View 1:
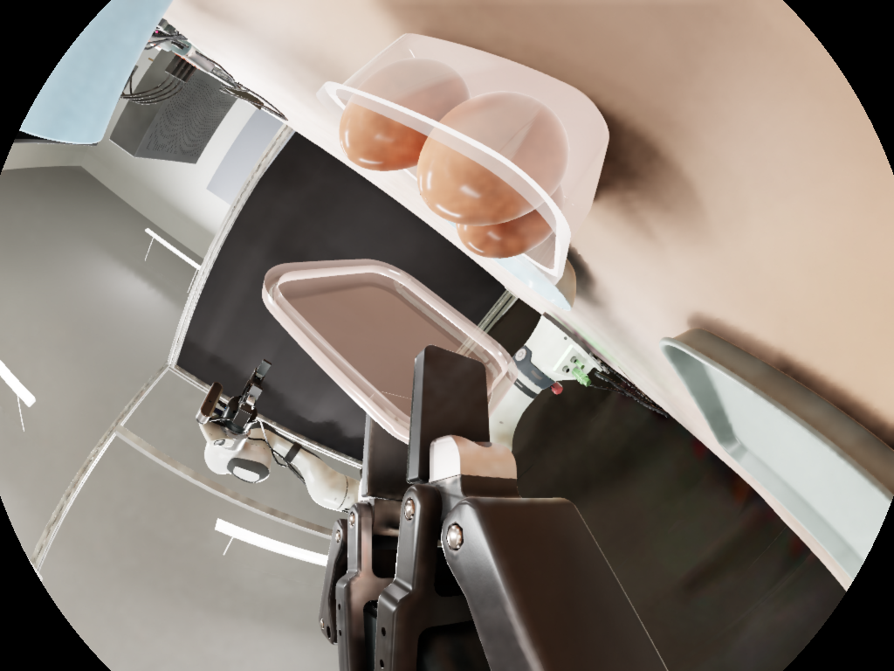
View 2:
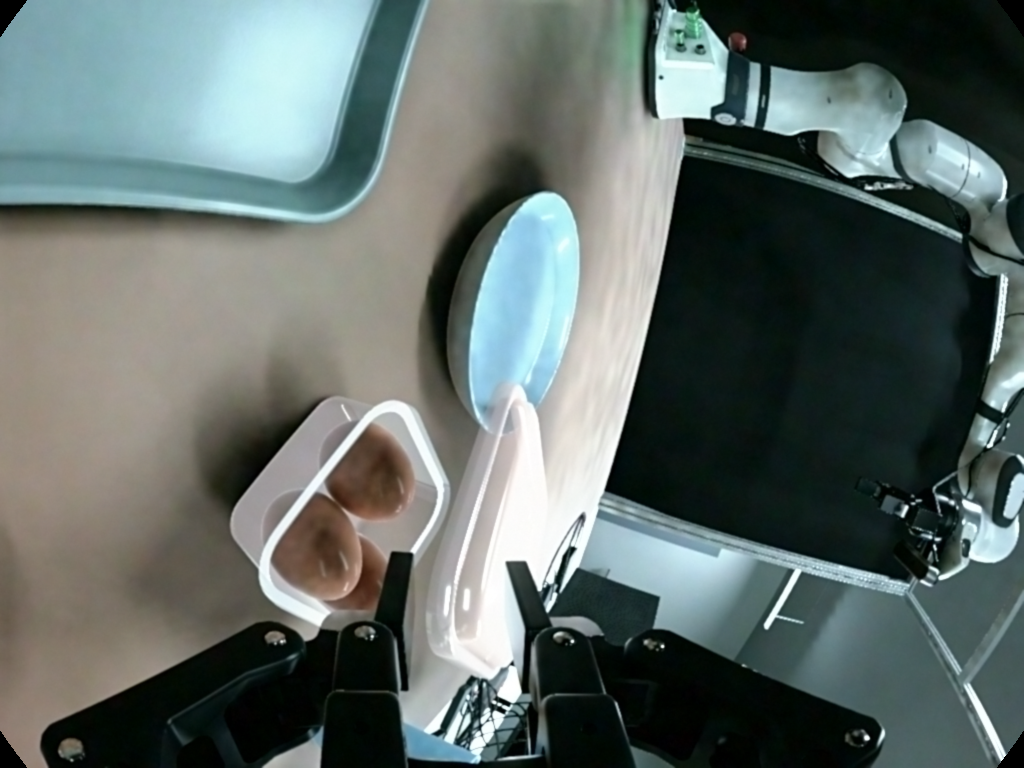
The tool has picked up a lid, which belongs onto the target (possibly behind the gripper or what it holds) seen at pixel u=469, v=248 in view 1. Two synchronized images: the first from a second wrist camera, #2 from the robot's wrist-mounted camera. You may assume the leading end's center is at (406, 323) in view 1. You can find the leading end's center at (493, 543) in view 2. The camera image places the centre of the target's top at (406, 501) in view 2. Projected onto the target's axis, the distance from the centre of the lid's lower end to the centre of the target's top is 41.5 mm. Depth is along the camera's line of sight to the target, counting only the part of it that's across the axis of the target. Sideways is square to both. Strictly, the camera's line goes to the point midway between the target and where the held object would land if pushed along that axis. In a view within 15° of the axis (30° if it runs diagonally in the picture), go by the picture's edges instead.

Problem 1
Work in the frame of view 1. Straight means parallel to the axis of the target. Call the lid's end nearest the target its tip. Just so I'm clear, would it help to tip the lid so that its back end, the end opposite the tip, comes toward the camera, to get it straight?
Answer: Yes

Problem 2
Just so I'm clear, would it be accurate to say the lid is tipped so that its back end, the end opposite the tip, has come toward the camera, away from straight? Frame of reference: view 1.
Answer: No

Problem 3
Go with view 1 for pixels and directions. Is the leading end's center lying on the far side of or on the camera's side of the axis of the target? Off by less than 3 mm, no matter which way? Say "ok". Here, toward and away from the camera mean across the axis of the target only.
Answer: ok

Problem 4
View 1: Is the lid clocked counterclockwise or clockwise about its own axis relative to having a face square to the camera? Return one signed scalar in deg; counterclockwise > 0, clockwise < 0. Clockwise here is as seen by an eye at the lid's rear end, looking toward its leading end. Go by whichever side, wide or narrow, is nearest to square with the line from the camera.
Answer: 21
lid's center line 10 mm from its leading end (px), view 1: (396, 340)
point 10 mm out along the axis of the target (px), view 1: (454, 267)
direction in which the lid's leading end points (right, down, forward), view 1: [0.50, -0.76, -0.41]
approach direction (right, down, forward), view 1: [0.61, -0.77, -0.18]
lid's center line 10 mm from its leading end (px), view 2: (518, 547)
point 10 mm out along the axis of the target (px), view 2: (425, 511)
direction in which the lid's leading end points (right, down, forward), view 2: [-0.97, -0.07, 0.24]
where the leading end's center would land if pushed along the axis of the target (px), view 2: (408, 503)
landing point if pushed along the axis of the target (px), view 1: (466, 246)

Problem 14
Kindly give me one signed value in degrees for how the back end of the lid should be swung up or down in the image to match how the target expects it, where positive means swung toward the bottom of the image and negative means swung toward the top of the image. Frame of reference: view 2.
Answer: +15°

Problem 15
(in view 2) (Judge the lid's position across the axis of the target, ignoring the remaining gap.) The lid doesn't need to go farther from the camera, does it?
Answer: No, it doesn't.

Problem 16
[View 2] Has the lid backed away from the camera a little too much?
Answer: Yes
